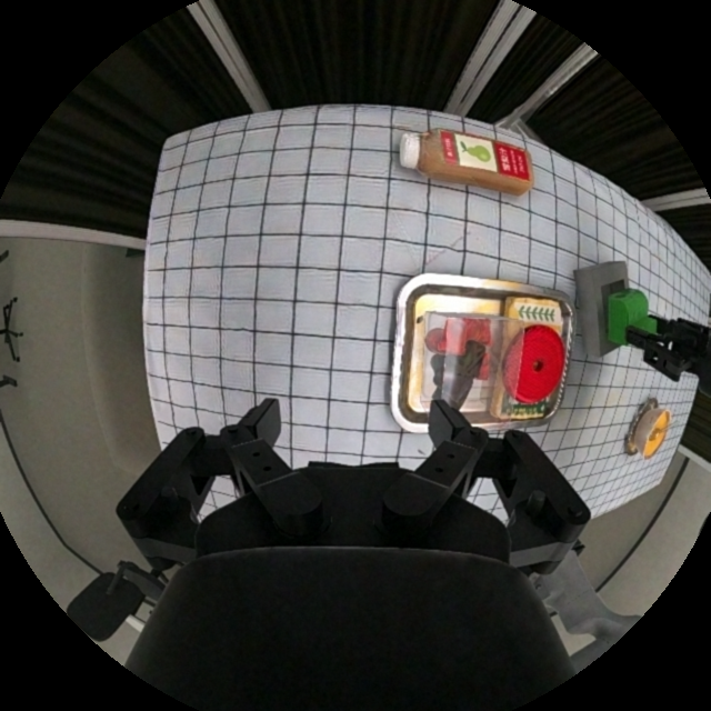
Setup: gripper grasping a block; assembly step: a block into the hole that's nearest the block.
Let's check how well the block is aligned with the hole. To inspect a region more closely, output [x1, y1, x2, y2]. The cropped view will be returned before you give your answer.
[550, 250, 670, 370]
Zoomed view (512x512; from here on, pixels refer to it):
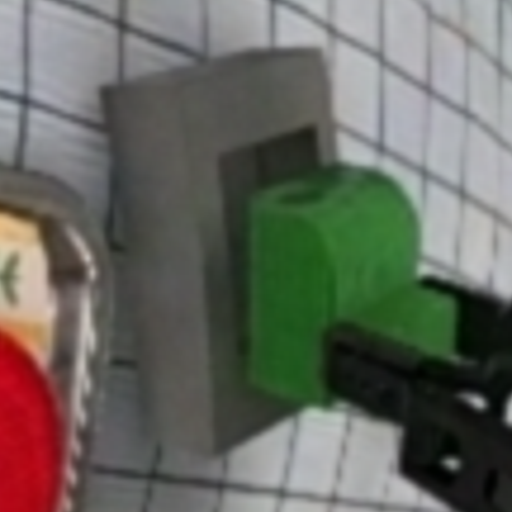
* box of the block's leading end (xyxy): [245, 159, 337, 384]

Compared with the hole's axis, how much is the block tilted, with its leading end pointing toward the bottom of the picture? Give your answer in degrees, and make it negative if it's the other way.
-7

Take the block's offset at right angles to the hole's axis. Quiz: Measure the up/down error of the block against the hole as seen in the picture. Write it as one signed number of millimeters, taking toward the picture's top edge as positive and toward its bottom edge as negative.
-10.2 mm

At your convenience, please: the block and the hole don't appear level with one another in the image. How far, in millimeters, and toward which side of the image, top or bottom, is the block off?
Toward the bottom, 10.2 mm
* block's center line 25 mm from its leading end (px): [351, 287]

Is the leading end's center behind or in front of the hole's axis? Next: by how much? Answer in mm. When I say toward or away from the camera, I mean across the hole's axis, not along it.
Unclear from this view: probably between 9.0 mm in front and 5.0 mm behind. A closer look or another angle would help.
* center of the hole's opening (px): [280, 236]
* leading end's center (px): [295, 269]

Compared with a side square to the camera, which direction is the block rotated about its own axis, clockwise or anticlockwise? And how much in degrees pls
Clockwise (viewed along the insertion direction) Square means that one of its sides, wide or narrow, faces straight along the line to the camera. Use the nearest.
21 degrees anticlockwise
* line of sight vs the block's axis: 59 degrees
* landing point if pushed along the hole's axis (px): [282, 267]
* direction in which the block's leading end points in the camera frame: [-0.05, -0.33, 0.94]
